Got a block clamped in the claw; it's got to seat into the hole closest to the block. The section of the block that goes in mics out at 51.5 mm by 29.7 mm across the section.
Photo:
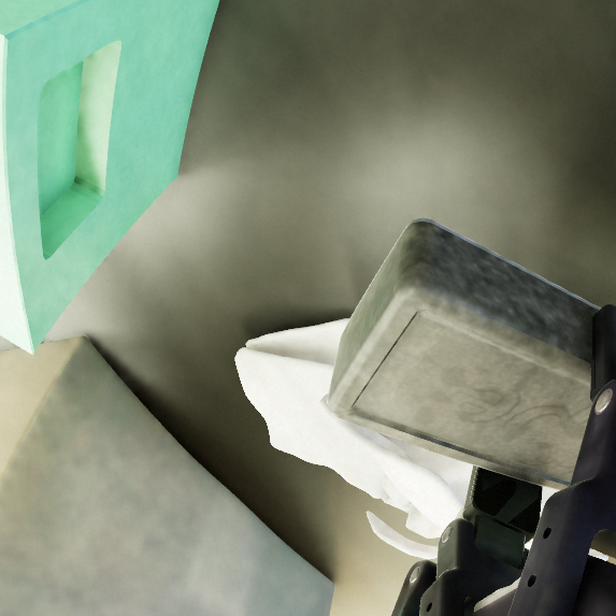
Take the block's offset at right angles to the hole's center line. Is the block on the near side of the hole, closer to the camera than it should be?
No
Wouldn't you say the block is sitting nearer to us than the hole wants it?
No
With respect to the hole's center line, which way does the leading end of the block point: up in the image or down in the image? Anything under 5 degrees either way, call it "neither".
neither
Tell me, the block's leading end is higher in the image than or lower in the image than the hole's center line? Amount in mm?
5.7 mm lower
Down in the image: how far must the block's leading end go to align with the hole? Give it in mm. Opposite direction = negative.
-5.7
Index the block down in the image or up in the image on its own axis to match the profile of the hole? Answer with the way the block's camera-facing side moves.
Down
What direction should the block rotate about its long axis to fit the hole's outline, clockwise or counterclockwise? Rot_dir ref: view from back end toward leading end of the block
Counterclockwise
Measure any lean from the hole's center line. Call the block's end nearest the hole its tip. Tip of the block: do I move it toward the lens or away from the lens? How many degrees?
Away from the lens, 5°
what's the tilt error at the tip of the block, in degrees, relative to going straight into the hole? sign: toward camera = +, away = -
+5°
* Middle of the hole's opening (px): x=75, y=152
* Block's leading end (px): x=363, y=312
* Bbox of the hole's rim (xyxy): [38, 36, 123, 264]
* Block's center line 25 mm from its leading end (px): x=449, y=350
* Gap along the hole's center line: 88.3 mm
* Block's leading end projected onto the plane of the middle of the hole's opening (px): x=69, y=174
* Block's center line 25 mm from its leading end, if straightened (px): x=452, y=349
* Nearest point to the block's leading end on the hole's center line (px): x=372, y=291
